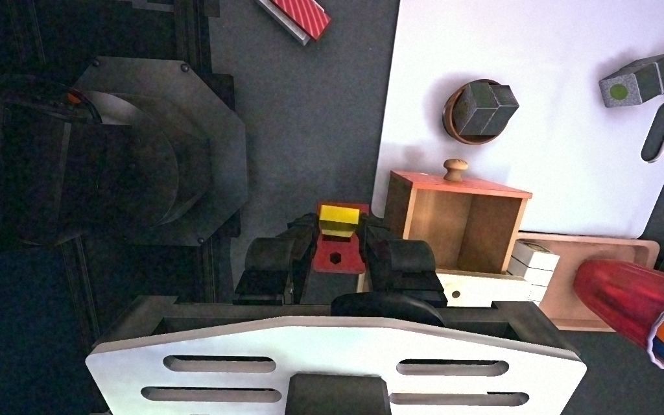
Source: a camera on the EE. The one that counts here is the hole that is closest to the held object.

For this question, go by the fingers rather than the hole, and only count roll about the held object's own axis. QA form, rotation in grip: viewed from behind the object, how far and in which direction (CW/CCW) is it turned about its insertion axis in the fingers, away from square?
5° CW

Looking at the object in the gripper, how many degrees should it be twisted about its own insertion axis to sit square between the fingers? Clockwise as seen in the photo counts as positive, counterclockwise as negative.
-5°

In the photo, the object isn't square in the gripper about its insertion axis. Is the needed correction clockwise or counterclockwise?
Counterclockwise

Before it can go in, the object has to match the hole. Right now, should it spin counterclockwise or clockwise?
counterclockwise

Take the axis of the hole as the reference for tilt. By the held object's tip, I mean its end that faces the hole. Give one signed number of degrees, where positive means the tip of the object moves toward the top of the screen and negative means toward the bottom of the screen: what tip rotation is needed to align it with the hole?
-4
